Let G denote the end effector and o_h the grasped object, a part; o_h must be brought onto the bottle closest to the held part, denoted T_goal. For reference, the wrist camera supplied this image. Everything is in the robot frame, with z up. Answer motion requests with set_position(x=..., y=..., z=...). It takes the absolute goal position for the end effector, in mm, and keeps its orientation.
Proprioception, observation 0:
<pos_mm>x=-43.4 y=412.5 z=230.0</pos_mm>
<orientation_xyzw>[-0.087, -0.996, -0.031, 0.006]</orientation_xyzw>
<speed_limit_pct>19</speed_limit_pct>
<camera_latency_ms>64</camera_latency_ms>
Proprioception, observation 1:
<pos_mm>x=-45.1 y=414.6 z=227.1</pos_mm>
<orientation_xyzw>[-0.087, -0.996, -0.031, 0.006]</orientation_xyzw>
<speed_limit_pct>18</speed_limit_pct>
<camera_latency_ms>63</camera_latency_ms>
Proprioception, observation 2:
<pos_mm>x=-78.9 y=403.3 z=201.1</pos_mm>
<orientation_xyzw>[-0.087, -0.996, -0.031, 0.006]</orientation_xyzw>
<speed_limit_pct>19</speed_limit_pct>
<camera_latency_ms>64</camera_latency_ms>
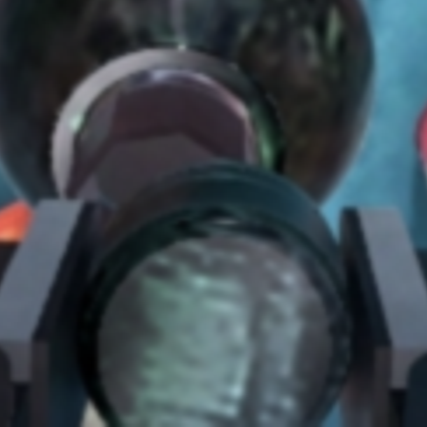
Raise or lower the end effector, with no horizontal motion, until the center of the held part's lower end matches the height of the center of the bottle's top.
set_position(x=-78.9, y=403.3, z=192.8)
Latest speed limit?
19%
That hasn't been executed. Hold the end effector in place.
set_position(x=-78.9, y=403.3, z=201.1)
